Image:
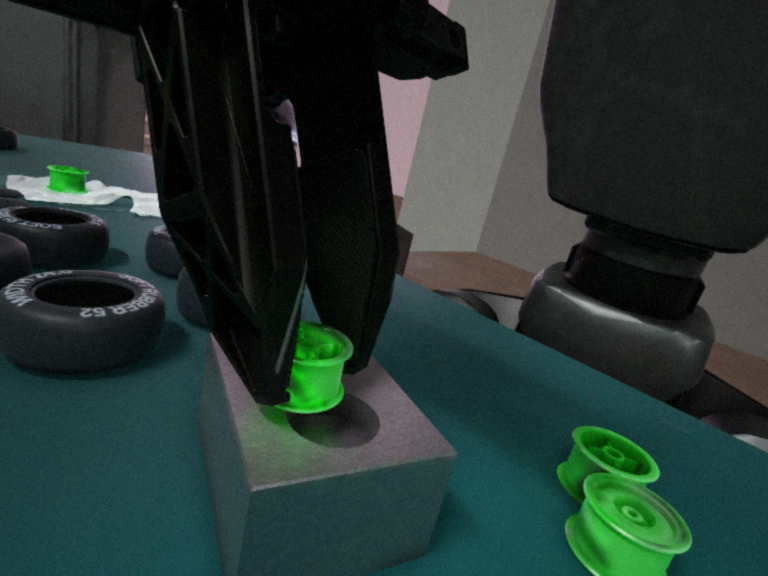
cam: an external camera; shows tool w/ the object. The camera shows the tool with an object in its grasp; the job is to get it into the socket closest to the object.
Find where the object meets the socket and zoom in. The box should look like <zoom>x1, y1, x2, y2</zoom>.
<zoom>120, 280, 400, 560</zoom>
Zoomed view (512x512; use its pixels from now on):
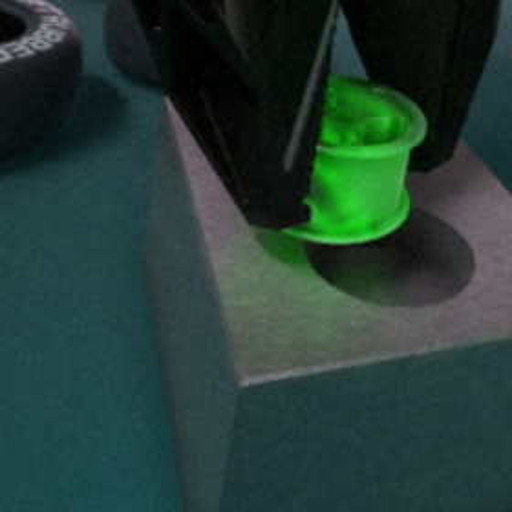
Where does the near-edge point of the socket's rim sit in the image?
(383, 305)
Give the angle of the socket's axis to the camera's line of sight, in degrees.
55.9°
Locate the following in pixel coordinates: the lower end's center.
(330, 195)
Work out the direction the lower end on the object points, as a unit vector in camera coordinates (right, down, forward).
[-0.22, 0.92, 0.32]
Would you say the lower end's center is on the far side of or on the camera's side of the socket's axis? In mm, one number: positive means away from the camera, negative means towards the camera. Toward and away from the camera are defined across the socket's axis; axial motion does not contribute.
4.2
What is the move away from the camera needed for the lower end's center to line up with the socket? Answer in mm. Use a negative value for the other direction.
-4.2
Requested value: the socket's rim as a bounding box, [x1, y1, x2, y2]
[303, 200, 474, 307]
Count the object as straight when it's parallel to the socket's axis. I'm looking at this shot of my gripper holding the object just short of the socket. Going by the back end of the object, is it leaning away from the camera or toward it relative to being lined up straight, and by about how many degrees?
Toward the camera, 1.7°
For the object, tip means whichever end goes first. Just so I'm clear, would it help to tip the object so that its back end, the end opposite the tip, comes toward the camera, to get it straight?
No
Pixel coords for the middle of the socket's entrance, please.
(391, 248)
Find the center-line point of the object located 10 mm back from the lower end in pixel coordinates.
(343, 127)
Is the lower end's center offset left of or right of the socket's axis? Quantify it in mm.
Left, 8.8 mm
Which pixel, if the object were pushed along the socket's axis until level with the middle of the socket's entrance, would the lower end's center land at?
(326, 218)
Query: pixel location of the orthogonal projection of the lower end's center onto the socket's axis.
(396, 226)
